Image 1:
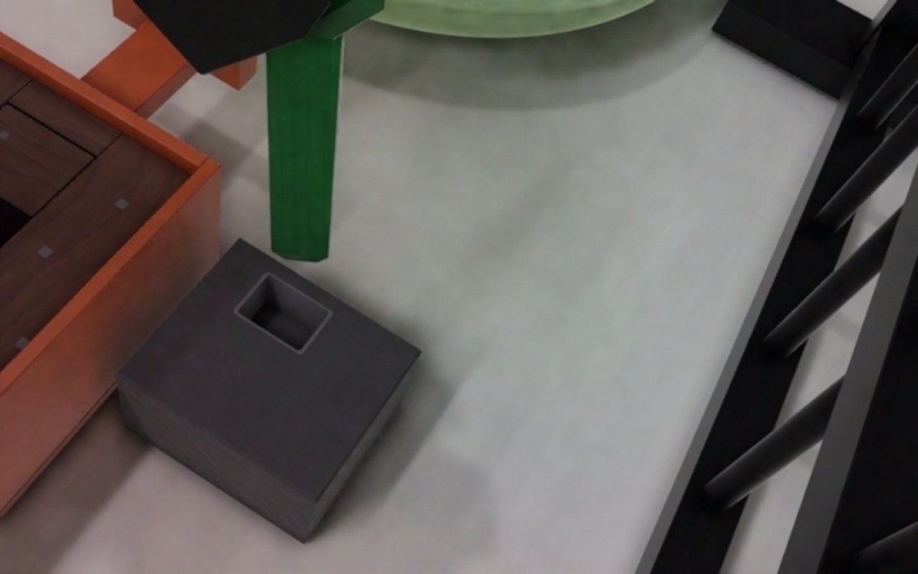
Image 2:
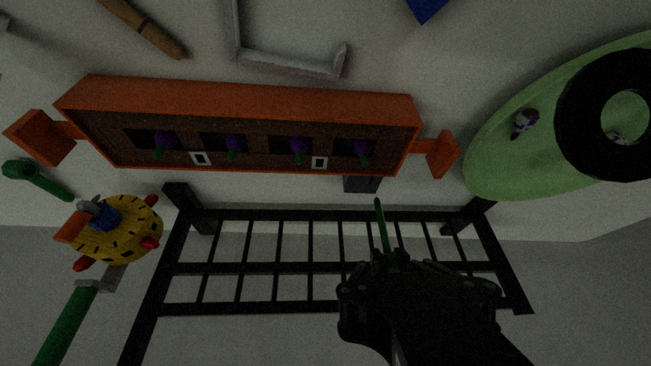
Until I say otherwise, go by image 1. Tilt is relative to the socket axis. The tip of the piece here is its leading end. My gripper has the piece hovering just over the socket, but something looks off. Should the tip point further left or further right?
Further left.

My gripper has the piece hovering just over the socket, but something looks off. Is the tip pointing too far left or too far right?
Too far right.

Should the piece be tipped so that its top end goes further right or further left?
right

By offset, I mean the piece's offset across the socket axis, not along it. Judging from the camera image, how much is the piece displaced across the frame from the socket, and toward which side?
1.8 mm toward the right

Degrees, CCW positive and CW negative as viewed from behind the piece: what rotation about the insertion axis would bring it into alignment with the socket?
-28°

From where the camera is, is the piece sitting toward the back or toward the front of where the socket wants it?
front

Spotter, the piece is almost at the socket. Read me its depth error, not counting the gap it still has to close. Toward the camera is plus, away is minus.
+1.0 mm

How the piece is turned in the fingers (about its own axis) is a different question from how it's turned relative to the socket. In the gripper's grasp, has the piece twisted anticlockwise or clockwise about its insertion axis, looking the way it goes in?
Anticlockwise
